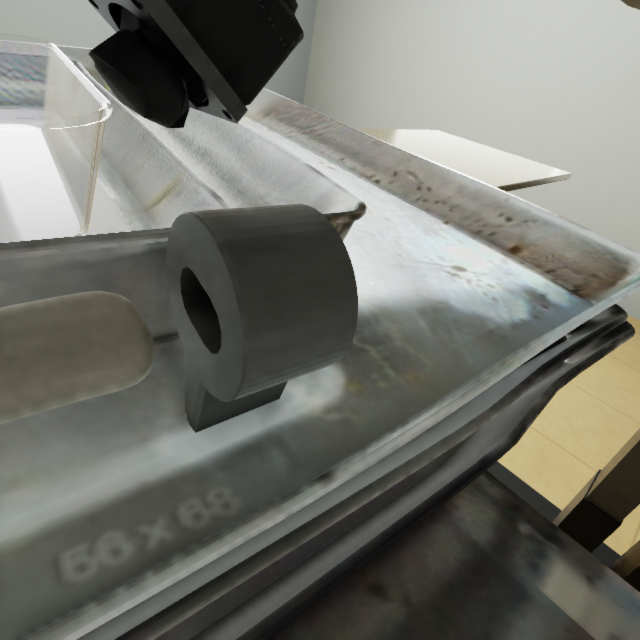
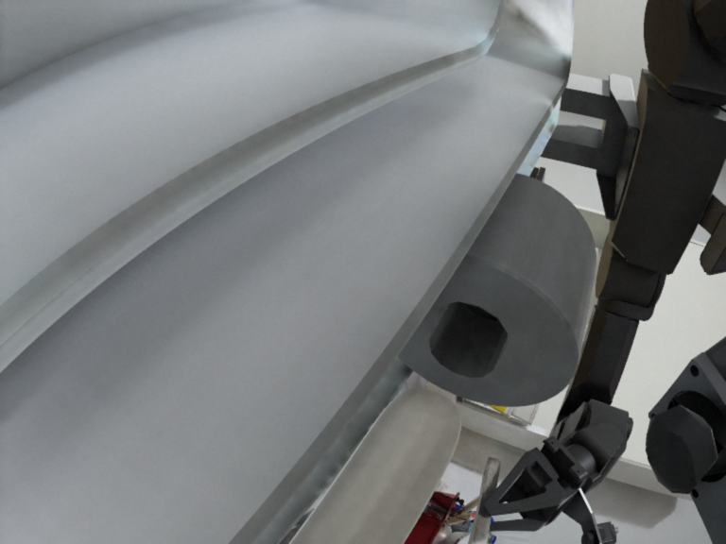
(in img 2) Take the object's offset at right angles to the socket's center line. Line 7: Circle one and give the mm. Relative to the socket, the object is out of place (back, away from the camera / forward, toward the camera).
Back, away from the camera, 2.8 mm
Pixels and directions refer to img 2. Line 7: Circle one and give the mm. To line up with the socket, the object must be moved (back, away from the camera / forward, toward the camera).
Forward, toward the camera, 2.8 mm
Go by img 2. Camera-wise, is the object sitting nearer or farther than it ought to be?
farther
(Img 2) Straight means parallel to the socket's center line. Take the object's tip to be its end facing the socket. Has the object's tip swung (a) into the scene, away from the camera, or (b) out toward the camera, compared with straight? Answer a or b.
b
